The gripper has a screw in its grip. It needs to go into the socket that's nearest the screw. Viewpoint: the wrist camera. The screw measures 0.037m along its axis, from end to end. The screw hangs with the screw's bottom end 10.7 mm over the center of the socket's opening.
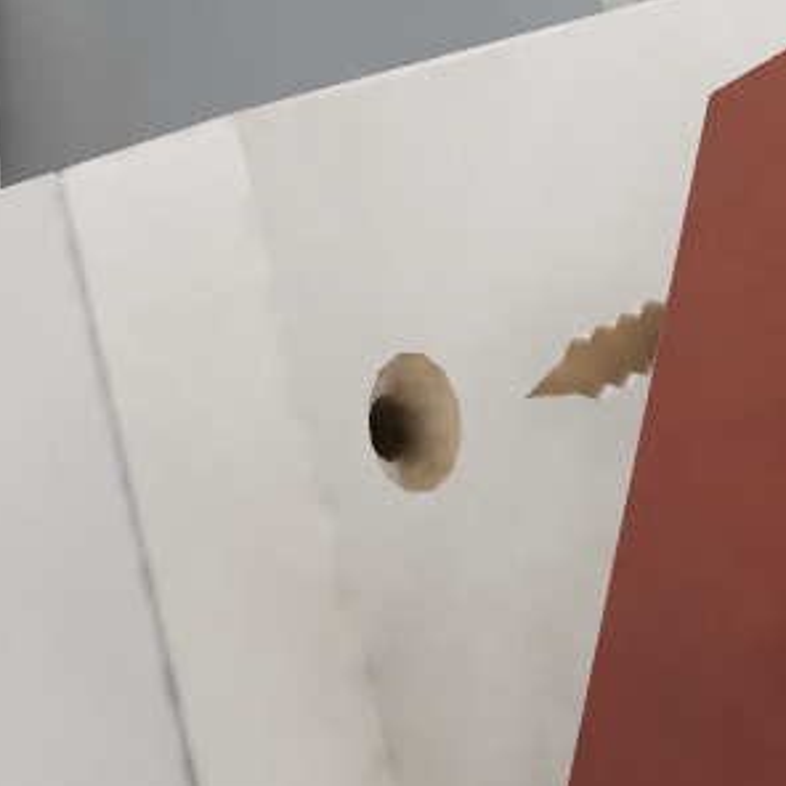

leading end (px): [524, 398]
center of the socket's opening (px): [415, 421]
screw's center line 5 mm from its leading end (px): [591, 365]
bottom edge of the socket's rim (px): [425, 482]
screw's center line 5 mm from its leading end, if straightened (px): [594, 382]
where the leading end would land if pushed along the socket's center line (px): [384, 430]
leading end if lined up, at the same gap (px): [555, 389]
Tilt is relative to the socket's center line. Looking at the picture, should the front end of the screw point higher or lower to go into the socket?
higher
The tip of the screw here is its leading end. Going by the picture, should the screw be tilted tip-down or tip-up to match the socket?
tip-up
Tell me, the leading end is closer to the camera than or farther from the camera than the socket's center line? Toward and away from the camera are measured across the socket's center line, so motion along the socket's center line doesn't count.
closer
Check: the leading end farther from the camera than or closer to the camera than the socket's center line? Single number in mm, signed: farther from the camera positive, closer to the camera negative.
-2.6
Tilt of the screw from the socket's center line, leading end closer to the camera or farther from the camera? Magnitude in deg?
closer, 2°
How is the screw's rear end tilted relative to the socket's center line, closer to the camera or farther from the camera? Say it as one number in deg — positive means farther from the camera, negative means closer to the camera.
+2
